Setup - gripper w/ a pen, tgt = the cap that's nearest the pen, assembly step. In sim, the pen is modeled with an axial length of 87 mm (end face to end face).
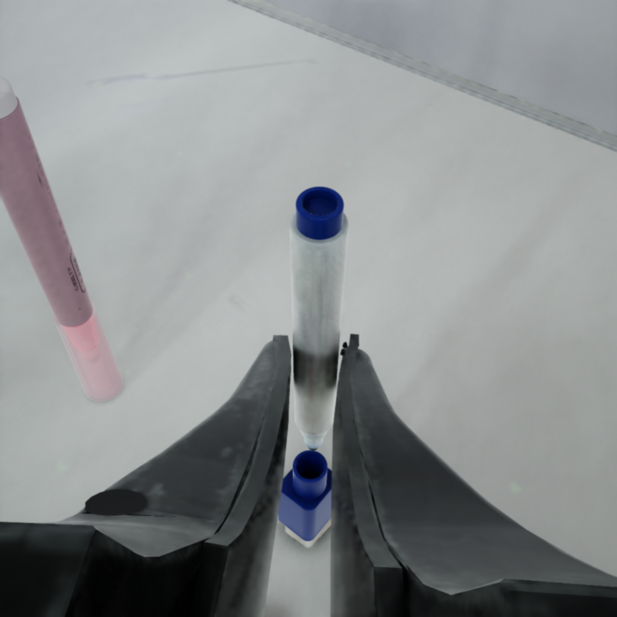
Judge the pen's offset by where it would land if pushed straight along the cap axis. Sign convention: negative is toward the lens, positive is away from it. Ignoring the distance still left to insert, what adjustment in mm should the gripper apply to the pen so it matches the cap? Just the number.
-3.0
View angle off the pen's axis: 25°

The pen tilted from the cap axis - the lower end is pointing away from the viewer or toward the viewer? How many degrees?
Away, 2°
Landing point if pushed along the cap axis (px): (313, 454)
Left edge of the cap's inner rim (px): (295, 464)
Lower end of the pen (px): (313, 446)
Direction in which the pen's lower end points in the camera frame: [-0.01, 0.60, 0.80]
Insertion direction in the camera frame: [-0.01, 0.63, 0.78]

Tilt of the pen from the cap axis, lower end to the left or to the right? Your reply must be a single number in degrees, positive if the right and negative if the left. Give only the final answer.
0
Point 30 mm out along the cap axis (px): (311, 404)
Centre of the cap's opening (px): (310, 465)
